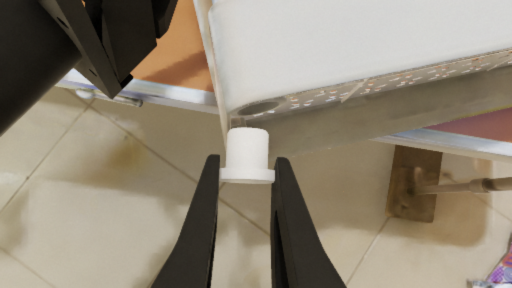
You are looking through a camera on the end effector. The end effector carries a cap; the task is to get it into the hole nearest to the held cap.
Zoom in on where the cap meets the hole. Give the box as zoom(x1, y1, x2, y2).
zoom(170, 70, 310, 210)
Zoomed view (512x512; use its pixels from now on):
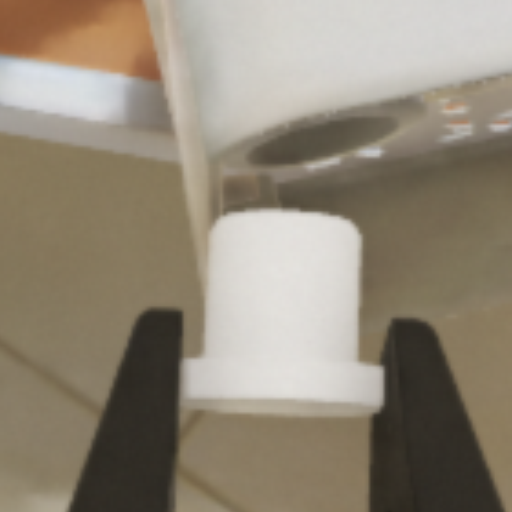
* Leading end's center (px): (285, 223)
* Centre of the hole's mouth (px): (322, 140)
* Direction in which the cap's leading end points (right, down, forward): [0.04, -0.99, 0.15]
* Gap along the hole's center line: 0.65 cm
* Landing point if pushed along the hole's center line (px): (269, 151)
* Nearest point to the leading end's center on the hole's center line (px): (339, 212)
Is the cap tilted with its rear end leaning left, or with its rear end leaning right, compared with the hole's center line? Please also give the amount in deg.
14.8° left
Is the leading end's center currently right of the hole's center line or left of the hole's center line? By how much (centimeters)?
0.47 cm left
